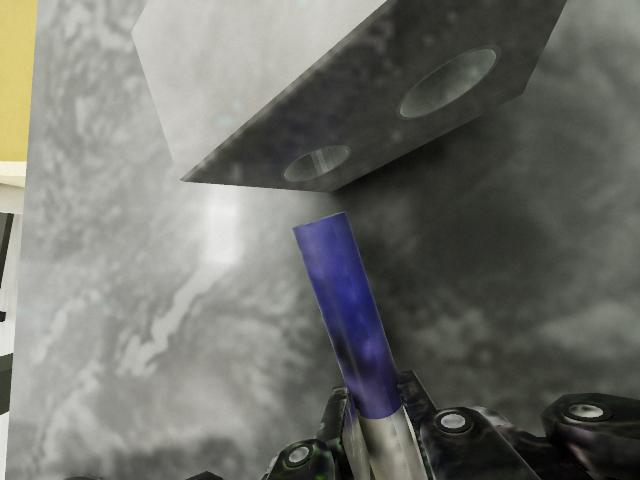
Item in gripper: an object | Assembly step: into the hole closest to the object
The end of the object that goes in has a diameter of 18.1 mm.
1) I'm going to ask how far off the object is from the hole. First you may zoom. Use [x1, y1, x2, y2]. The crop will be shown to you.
[180, 0, 550, 370]
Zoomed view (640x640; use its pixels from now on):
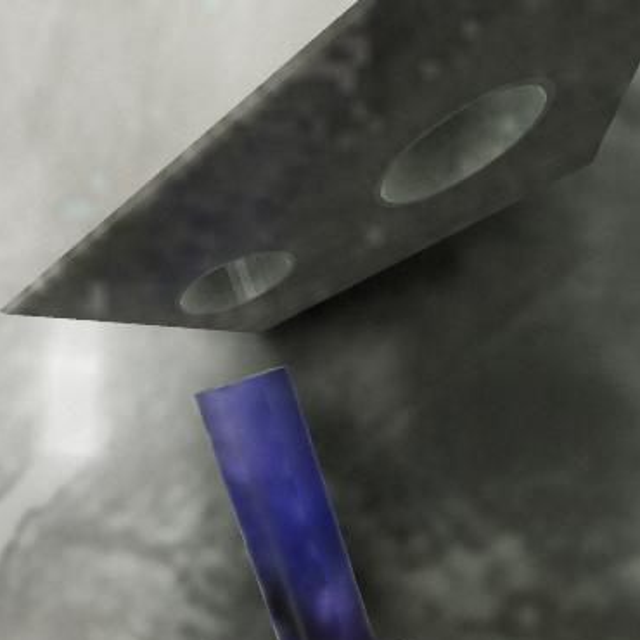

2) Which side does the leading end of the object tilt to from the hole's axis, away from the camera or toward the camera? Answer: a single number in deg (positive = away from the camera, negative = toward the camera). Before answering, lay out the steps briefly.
If it were straight, the object would be seen about 82° from end-on
It's seen about 90° from end-on
Its tail end leans 90 - 82 = 8° away from the camera, so its leading end points toward the camera
Answer: -8

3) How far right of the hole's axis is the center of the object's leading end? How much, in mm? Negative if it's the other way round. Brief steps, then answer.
Leading end at (239, 377), hole at (235, 286)
Gap along the axis ≈ 15.6 mm
Pushed straight in, it lands at (210, 297)
Its miss has a component of 27.8 px left
Scale that way ≈ 5.52 px/mm
Offset = 27.8 / 5.52 = 5.0 mm
Answer: -5.0
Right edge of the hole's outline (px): (291, 264)
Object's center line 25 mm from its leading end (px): (284, 505)
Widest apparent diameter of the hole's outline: 118 px
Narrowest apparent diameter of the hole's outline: 41 px
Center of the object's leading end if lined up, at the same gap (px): (265, 366)
